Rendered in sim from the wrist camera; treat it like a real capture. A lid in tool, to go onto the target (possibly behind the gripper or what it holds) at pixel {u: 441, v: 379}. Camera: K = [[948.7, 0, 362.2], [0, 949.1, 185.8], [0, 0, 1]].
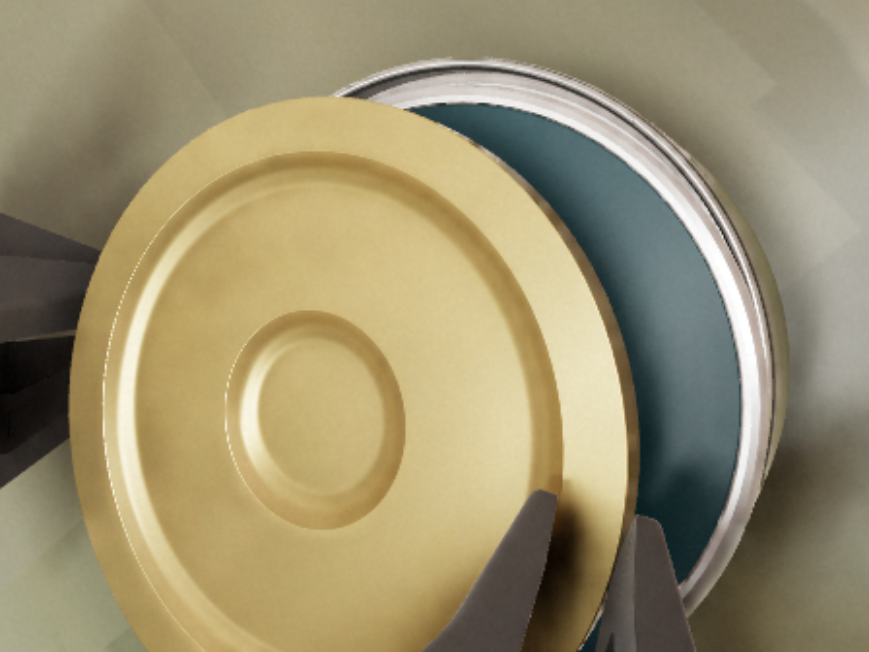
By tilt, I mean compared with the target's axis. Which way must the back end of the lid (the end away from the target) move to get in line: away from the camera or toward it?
Toward it
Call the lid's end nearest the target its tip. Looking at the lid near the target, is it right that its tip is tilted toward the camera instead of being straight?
Yes
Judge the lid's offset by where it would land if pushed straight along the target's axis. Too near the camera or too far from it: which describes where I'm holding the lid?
Too far from it.
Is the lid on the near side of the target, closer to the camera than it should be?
No
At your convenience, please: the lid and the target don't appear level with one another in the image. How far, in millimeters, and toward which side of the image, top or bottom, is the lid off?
Toward the bottom, 0.8 mm
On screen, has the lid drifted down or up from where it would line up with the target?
Down
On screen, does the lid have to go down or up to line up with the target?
Up
